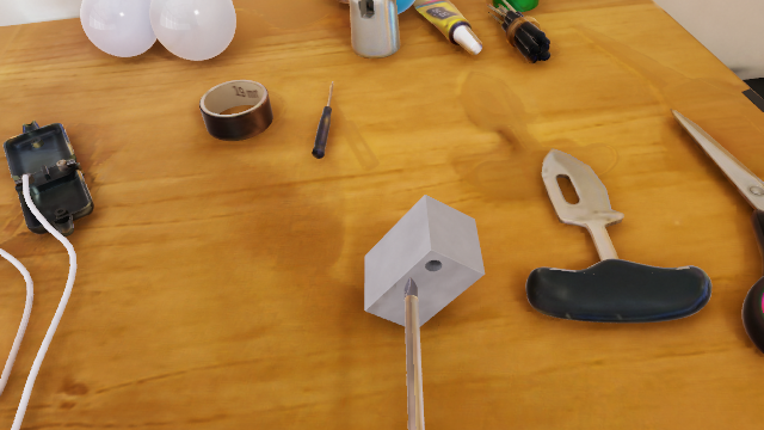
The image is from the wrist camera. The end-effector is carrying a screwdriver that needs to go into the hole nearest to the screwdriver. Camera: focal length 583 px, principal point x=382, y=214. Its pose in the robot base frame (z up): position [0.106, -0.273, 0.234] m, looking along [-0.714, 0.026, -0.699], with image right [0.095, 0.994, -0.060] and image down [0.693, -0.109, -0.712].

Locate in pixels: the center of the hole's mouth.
x=433, y=265
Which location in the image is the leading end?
x=410, y=277
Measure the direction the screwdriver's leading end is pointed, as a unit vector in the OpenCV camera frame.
[0.00, -0.71, 0.71]
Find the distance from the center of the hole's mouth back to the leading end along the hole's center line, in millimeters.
6.3 mm
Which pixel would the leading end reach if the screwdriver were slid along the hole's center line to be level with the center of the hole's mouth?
x=409, y=264
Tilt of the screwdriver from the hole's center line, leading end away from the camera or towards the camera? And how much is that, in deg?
0 deg
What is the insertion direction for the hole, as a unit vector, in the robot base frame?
[-1.00, 0.08, 0.00]
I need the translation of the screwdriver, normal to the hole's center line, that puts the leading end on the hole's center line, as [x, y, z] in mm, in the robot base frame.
[0.7, 9.1, -1.3]
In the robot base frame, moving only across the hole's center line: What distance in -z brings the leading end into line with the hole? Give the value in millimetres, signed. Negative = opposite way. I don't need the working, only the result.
1.3
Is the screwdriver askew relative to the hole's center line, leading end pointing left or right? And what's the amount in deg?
Right, 1 deg
